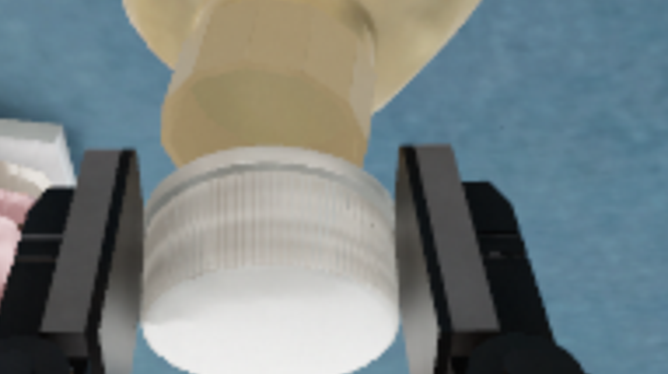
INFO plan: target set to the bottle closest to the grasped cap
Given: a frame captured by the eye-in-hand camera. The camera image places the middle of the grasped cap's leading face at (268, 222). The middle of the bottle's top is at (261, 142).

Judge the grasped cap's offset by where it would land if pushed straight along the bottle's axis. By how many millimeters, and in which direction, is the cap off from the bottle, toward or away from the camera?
6.4 mm away from the camera

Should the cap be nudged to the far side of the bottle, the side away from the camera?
No

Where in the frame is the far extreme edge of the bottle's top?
(247, 210)

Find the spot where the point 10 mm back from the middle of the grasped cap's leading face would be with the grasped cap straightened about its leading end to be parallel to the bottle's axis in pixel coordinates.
(257, 274)

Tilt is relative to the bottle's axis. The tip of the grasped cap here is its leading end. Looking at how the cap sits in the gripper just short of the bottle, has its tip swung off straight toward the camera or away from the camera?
Its tip has swung 5.8° toward the camera.

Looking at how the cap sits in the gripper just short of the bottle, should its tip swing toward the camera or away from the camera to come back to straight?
Its tip should swing 5.8° away from the camera.

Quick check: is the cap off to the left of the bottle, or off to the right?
It's off to the right.

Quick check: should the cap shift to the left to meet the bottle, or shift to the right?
It should shift to the left.

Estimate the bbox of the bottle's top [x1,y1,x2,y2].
[160, 61, 365, 213]

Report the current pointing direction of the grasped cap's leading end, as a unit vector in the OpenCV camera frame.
[0.02, -0.79, 0.61]

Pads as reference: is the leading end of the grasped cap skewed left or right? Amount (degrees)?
0.1° left

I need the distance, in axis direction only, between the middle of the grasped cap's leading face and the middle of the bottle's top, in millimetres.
10.1

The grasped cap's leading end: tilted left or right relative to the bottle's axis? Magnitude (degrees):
10.3° left

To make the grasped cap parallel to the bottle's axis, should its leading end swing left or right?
Right

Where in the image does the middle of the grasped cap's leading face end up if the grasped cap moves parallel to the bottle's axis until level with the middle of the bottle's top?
(278, 175)
